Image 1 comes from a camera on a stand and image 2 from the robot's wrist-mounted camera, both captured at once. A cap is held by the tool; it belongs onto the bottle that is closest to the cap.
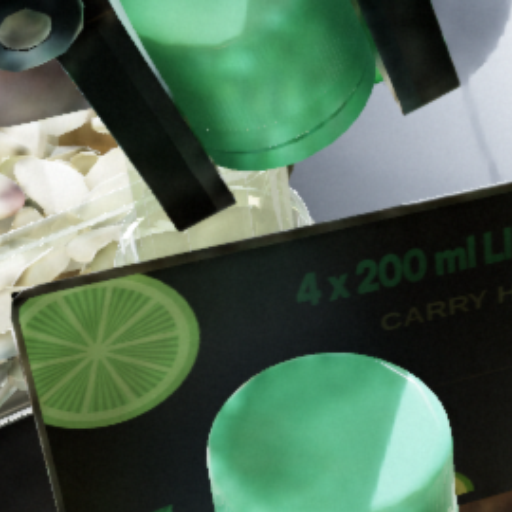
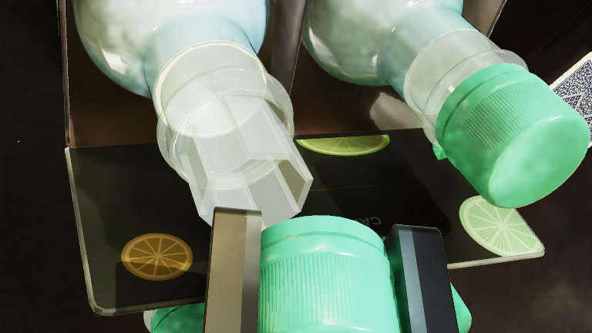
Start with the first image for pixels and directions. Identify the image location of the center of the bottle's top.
(200, 135)
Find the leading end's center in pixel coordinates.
(274, 86)
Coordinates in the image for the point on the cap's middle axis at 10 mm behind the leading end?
(245, 28)
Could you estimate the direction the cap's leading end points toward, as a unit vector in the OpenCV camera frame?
[0.22, 0.50, 0.84]
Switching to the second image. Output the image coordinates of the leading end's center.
(314, 260)
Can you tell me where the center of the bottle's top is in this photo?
(257, 197)
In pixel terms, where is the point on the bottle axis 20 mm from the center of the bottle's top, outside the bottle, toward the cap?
(297, 289)
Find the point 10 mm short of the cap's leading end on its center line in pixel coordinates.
(318, 312)
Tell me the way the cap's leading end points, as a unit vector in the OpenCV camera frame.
[-0.05, -0.72, 0.69]
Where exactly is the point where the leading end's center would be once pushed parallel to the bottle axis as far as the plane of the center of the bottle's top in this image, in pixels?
(294, 220)
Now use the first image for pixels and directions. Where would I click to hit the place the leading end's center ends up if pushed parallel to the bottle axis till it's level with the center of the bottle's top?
(282, 152)
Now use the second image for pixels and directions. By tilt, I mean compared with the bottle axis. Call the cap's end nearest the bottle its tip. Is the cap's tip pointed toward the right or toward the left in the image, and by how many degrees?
Toward the right, 17°
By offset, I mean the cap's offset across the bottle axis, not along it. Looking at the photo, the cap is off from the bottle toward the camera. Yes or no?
No
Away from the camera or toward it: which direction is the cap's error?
Away from the camera.
